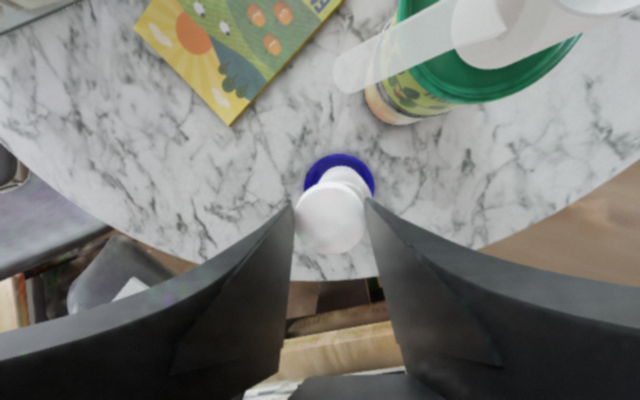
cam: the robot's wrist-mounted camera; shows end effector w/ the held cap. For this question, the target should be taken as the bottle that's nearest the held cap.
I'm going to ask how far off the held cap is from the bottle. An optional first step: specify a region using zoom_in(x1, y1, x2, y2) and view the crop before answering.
zoom_in(260, 160, 390, 290)
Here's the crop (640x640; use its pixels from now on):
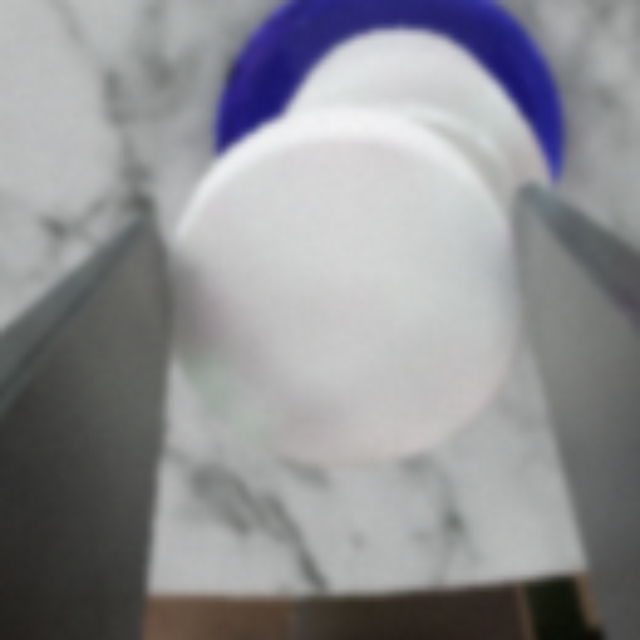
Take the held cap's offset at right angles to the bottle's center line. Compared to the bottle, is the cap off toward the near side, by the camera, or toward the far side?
Toward the near side, 1 mm.
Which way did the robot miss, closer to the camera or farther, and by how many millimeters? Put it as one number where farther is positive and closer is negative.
-1 mm
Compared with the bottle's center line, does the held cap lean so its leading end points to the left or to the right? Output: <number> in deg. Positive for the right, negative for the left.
-3.8
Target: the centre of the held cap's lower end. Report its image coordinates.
x=343, y=268
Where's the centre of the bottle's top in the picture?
x=402, y=245
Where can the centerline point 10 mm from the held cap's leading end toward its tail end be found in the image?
x=344, y=297
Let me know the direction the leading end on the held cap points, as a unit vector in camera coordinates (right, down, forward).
[0.02, -0.31, 0.95]
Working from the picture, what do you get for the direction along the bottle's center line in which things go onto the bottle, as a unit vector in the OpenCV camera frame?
[0.09, -0.25, 0.97]
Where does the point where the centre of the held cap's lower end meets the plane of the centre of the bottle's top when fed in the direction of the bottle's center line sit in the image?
x=347, y=235
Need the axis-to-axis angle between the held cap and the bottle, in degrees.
5.2
